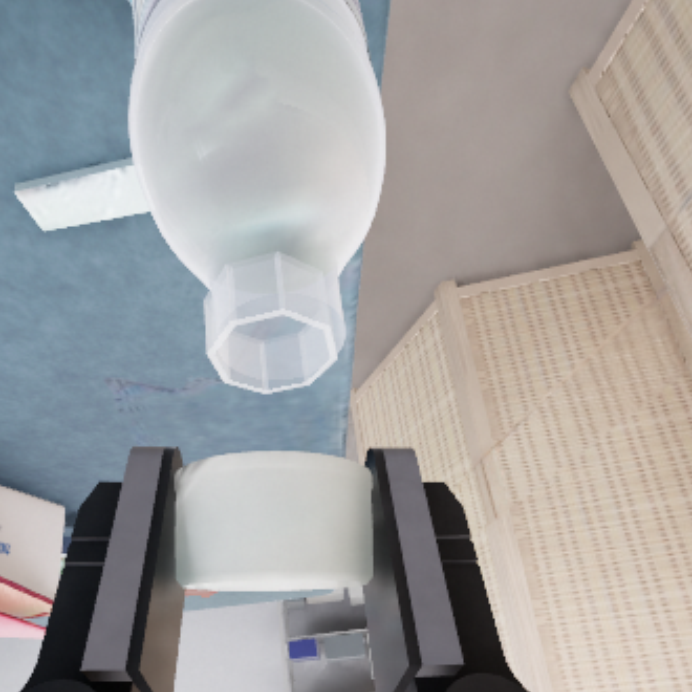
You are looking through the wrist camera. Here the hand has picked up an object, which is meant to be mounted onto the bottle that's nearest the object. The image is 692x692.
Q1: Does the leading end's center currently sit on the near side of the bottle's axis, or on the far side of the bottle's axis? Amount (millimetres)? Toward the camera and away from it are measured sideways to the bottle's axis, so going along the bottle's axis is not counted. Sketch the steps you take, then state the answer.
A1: Leading end at (274, 481), bottle at (274, 356)
Gap along the axis ≈ 31.2 mm
Pushed straight on, it lands at (259, 325)
Its miss has a component of 32.0 px to the near side
Scale that way ≈ 3.46 px/mm
Offset = 32.0 / 3.46 = 9.2 mm
So: near side, 9.2 mm
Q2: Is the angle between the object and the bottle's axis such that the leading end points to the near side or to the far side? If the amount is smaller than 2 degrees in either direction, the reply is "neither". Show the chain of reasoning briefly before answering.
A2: If it were straight, the object would be seen about 66° from end-on
It's seen about 75° from end-on
Its rear end leans 75 - 66 = 9° to the far side, so its leading end points to the near side
So: near side
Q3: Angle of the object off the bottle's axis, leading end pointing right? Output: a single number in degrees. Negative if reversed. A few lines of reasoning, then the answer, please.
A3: Leading end at (274, 481)
10 mm back along its center line: (274, 542)
If it were straight, that would be at (279, 539)
The difference has a component of 5.1 px left
At about 6.34 px/mm, that's 5.1 / 6.34 = 0.8 mm
Its rear end leans asin(0.8 / 10) = 5° that way, so its leading end points right
So: 5
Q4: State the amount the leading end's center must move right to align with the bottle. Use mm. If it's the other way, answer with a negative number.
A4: 2.2
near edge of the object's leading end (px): (268, 451)
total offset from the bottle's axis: 9.5 mm
